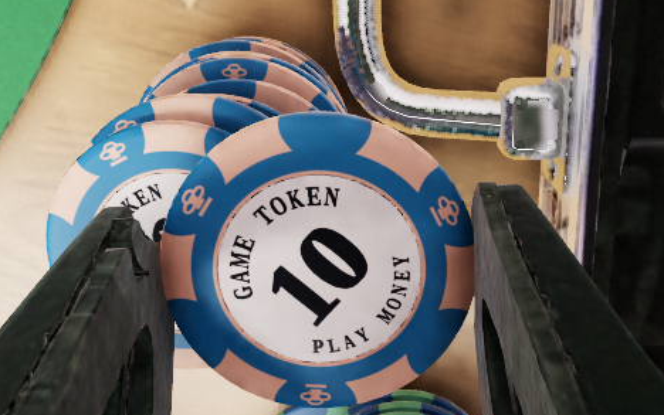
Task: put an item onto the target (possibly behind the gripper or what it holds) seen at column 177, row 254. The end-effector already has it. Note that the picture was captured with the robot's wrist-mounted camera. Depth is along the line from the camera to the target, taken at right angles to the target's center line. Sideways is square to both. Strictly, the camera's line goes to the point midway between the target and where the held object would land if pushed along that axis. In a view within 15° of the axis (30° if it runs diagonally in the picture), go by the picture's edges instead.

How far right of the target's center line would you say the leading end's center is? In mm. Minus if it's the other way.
18.4
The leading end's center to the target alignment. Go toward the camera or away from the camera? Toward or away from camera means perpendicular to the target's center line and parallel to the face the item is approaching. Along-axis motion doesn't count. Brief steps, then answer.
Leading end at (320, 263), target at (177, 254)
Gap along the axis ≈ 15.3 mm
Pushed straight on, it lands at (328, 224)
Its miss has a component of 88.1 px toward the camera
Scale that way ≈ 6.23 px/mm
Offset = 88.1 / 6.23 = 14.1 mm
Answer: away
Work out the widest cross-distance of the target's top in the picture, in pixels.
271 px
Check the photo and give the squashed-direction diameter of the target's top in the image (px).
242 px
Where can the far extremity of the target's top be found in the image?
(132, 361)
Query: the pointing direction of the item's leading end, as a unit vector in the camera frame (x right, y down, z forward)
[-0.04, -0.32, 0.95]
